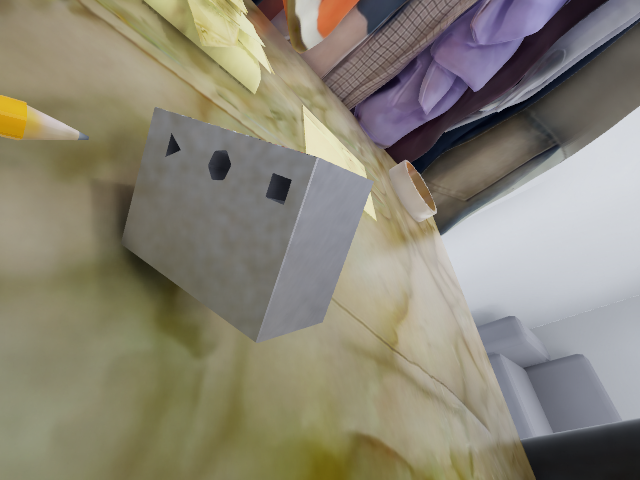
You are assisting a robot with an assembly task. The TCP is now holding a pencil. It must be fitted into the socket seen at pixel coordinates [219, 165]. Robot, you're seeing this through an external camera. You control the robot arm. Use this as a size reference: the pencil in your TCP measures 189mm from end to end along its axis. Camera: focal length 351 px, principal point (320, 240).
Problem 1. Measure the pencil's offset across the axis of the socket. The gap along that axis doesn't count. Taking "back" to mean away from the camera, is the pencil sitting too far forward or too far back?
too far back
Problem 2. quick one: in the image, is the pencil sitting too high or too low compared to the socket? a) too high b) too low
b
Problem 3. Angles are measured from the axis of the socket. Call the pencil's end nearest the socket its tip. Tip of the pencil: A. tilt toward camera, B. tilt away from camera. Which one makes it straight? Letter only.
B
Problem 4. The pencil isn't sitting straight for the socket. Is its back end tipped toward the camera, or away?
Away
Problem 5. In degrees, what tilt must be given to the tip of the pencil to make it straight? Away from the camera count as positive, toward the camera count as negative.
+8°
